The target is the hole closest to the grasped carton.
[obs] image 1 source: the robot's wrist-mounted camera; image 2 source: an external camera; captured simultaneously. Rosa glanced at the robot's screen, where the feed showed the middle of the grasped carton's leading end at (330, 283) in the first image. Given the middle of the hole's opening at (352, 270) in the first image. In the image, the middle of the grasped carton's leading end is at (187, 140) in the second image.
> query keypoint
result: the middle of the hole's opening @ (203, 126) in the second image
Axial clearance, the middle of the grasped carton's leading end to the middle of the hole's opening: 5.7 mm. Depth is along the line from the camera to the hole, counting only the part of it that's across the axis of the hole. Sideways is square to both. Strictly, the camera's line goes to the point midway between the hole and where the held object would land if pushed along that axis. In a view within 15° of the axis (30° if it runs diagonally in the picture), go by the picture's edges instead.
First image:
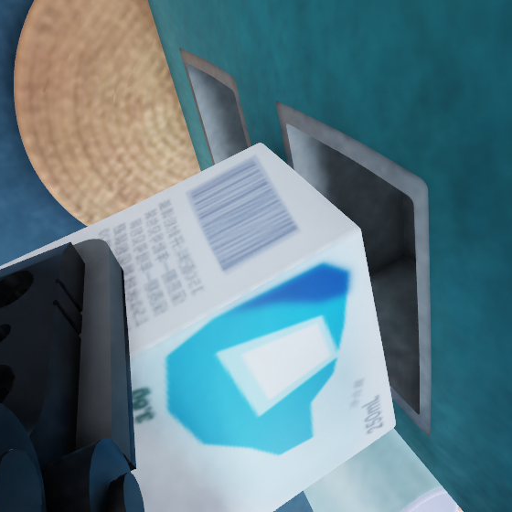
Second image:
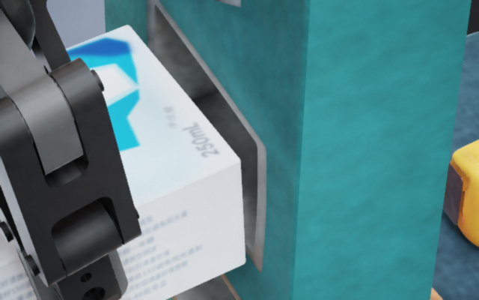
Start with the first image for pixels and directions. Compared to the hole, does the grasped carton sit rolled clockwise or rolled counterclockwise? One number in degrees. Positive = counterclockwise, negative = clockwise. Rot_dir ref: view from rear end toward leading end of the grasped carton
0
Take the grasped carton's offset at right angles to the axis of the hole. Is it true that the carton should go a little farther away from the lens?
No
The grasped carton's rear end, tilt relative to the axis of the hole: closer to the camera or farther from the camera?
Farther
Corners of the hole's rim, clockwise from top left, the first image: (285, 119), (416, 198), (420, 419), (319, 307)
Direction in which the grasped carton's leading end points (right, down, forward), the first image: [0.88, -0.42, 0.24]
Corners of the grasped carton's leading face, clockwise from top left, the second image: (128, 19), (242, 158), (247, 264), (139, 125)
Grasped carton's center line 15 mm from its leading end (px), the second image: (138, 161)
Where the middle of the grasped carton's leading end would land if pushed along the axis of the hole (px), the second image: (206, 134)
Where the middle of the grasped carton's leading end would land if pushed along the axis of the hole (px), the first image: (349, 272)
